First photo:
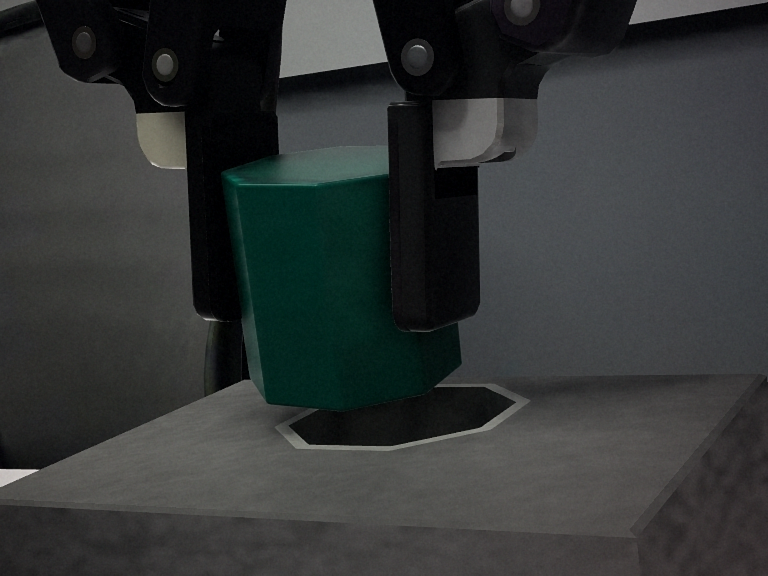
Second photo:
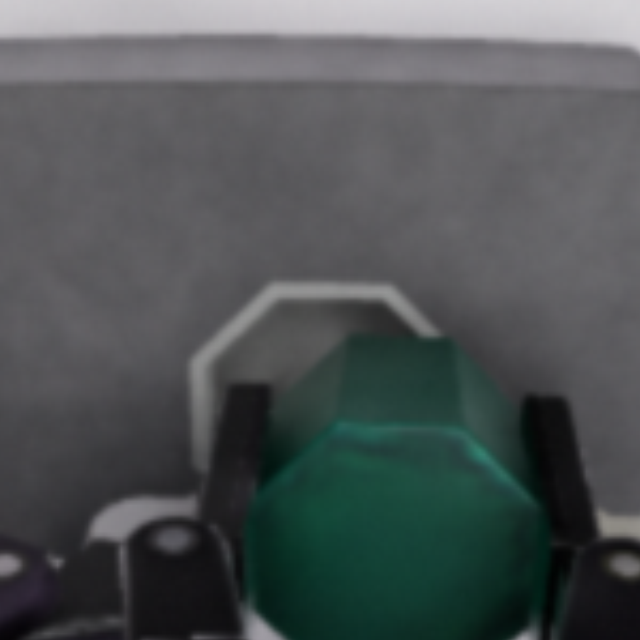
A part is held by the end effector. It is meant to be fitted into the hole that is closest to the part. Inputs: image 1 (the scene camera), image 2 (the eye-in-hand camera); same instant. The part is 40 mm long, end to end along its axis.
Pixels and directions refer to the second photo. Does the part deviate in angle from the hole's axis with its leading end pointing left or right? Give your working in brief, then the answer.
Leading end at (395,450)
30 mm back along its center line: (393,533)
If it were straight, that would be at (412,554)
The difference has a component of 16.3 px left
At about 7.54 px/mm, that's 16.3 / 7.54 = 2.2 mm
Its tail end leans asin(2.2 / 30) = 4° that way, so its leading end points right
Answer: Right
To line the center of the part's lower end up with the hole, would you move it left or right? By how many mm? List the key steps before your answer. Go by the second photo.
Leading end at (395,450), hole at (328,414)
Gap along the axis ≈ 7.2 mm
Pushed straight in, it lands at (391,429)
Its miss has a component of 61.2 px right
Scale that way ≈ 6.34 px/mm
Offset = 61.2 / 6.34 = 9.7 mm
Answer: 9.7 mm left
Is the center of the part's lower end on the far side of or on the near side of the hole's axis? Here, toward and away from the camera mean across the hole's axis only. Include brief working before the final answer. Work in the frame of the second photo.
The second photo: leading end at (395,450), hole at (328,414)
The first photo: leading end at (355,372), hole at (401,414)
Let g be the gap along the axis, d the offset away from the second photo's camera, and s the offset to the right in the second photo
s ≈ 9.7 mm
In the second photo it looks 6.2 mm out along the axis: 0.44 g + 0.9 d - 0.05 s = 6.2
In the first photo it looks 8.7 mm out along the axis: 0.97 g + 0.22 d + 0.09 s = 8.7
Solving: g = 7.2 mm, d = 3.9 mm
Answer: Far side
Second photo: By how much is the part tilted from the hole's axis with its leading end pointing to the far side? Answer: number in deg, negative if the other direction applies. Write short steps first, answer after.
If it were straight, the part would be seen about 28° from end-on
It's seen about 22° from end-on
Its tail end leans 28 - 22 = 6° to the near side, so its leading end points to the far side
Answer: 6
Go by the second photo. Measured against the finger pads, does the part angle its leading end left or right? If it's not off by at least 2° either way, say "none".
none
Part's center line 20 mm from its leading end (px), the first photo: (343,269)
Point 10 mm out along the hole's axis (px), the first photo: (394,360)
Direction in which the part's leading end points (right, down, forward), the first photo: [0.10, 0.96, 0.27]
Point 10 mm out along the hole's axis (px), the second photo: (330,443)
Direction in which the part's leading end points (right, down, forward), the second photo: [0.01, -0.32, 0.95]
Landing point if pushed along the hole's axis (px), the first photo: (360,410)
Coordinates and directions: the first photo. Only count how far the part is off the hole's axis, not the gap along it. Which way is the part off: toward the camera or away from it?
Away from the camera, 7.3 mm.
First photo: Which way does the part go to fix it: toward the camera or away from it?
Toward the camera, 7.3 mm.
